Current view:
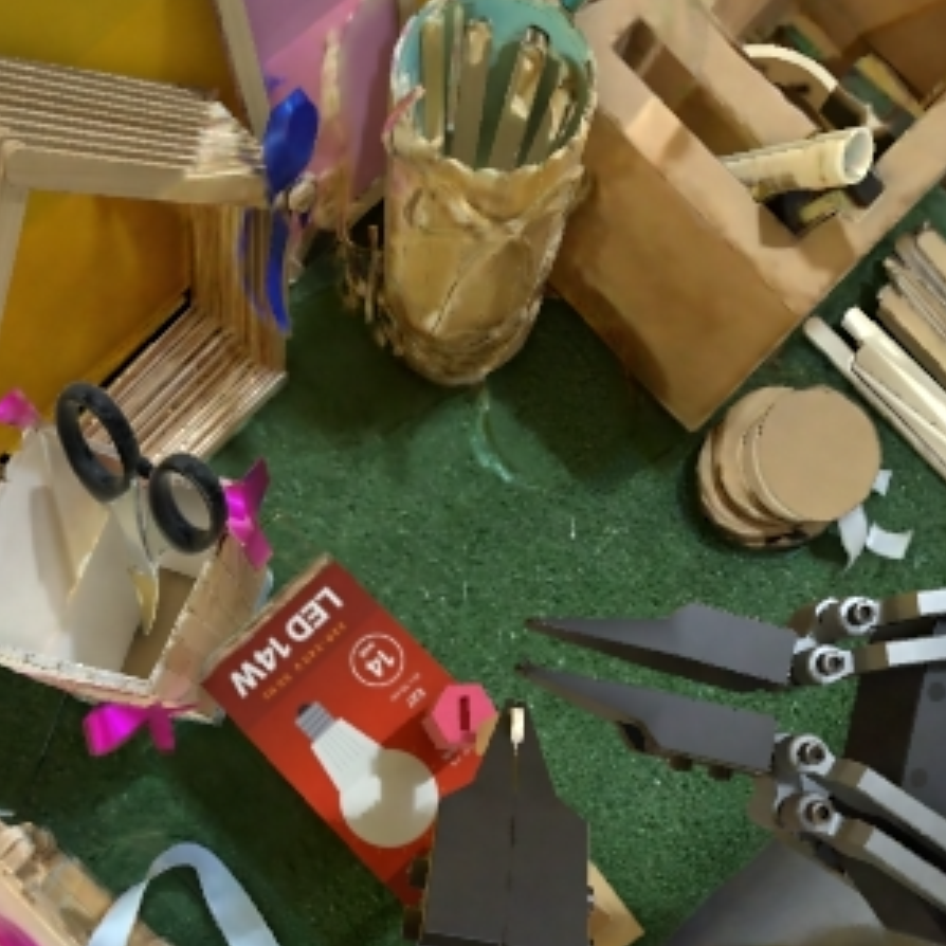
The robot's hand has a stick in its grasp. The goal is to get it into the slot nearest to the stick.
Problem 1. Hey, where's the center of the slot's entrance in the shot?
(464,713)

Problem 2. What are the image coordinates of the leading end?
(479,738)

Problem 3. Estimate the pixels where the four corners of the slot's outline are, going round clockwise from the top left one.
(458,696), (469,696), (469,730), (459,730)

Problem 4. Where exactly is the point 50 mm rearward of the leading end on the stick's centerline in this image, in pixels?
(490,737)

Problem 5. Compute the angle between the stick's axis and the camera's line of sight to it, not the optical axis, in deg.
3°

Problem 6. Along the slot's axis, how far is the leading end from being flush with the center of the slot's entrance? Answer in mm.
Hard to tell when looking along the axis: roughly 0 to 19 mm. A side view would settle it.

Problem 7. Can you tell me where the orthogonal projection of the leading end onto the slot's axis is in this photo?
(464,713)

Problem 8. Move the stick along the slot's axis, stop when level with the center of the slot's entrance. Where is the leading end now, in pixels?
(478,739)

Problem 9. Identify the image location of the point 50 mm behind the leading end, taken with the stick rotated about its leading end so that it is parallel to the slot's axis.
(506,728)

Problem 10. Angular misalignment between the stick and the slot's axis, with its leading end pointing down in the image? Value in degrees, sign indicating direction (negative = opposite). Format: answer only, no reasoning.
-3

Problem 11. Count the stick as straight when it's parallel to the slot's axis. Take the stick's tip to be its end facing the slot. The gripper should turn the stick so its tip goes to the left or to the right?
So the tip goes to the left.

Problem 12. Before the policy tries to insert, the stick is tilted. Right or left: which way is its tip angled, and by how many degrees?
Right, 5 degrees

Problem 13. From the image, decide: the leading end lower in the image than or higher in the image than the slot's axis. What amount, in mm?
lower, 8.6 mm
